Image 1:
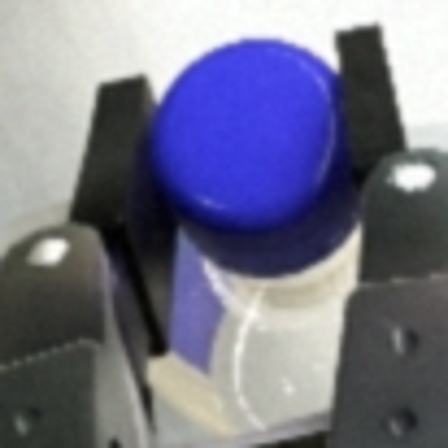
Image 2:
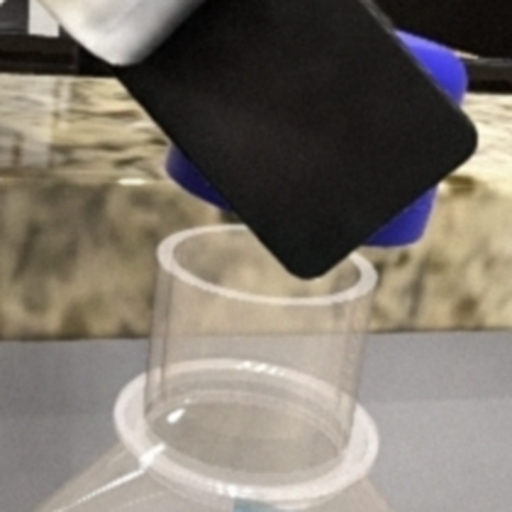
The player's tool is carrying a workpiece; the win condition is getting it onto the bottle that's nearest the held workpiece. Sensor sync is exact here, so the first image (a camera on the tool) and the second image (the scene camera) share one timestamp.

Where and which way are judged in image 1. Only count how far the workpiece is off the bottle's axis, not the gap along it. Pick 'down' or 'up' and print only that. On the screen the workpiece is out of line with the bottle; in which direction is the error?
up
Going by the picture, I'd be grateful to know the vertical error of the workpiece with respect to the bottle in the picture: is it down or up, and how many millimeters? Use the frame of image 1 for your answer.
Up, 1.7 mm
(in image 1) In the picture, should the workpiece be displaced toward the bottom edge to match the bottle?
Yes
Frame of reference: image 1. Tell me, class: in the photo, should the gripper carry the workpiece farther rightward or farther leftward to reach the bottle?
It should carry it farther rightward.
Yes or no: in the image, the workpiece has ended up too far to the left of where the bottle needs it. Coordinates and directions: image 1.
Yes
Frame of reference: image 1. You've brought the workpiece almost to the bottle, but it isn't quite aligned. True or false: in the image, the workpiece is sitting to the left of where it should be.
True
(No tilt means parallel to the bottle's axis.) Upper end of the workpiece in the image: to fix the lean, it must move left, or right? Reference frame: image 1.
right
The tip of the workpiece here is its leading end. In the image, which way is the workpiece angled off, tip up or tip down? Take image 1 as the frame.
Tip down
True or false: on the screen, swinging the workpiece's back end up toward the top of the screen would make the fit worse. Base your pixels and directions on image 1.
True
